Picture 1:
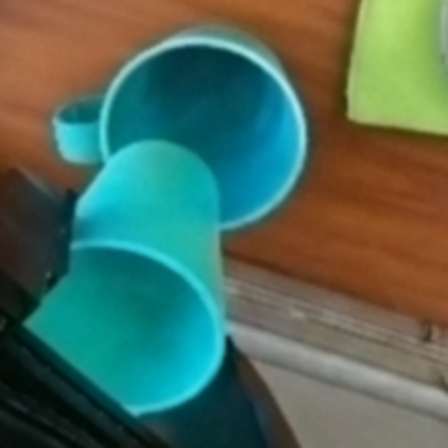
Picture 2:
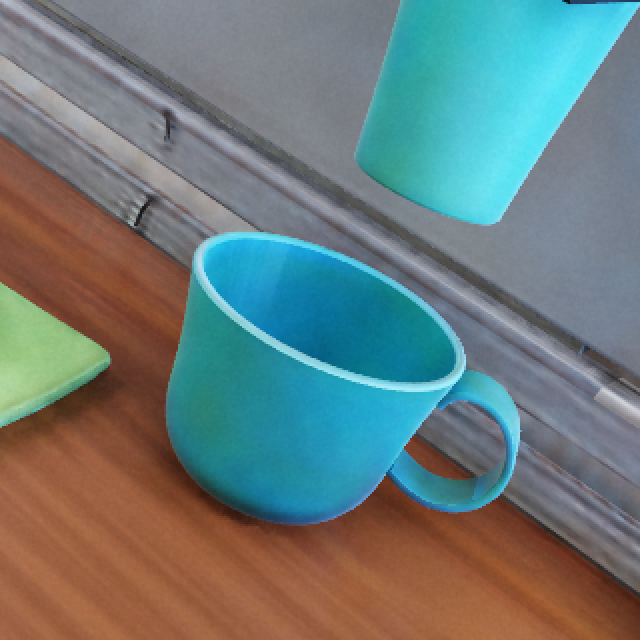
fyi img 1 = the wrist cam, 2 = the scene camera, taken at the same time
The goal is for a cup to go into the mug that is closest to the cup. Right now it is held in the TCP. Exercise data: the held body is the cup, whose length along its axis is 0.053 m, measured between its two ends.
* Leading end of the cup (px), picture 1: (159, 192)
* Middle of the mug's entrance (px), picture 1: (199, 141)
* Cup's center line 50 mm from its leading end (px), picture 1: (117, 322)
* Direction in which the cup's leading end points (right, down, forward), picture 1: [0.19, -0.49, 0.85]
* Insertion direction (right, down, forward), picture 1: [0.20, -0.44, 0.87]
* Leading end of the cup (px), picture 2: (425, 190)
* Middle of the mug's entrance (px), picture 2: (333, 302)
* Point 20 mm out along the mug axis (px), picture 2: (373, 213)
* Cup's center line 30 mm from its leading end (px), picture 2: (496, 35)
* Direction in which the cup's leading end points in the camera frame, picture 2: [-0.36, 0.82, 0.44]
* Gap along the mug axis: 28 mm
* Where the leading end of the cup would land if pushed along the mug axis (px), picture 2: (366, 315)
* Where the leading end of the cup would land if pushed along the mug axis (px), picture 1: (176, 148)
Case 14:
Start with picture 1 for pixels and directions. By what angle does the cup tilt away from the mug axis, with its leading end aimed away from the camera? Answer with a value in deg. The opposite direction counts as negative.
-3
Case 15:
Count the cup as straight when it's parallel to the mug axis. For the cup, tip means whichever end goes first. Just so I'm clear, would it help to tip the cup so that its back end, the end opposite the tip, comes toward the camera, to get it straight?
Yes
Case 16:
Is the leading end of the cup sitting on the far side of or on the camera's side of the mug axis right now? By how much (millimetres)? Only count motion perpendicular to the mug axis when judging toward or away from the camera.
Far side, 4 mm
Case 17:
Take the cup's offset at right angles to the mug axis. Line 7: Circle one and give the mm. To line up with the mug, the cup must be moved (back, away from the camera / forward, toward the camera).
Forward, toward the camera, 4 mm
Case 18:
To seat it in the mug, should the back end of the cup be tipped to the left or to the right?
left
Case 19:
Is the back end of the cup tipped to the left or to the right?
right
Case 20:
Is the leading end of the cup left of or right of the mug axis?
Left
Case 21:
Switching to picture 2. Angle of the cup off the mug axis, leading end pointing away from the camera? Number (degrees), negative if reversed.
-3
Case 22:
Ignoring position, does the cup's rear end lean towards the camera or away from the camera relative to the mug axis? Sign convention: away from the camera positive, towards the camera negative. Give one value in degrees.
3
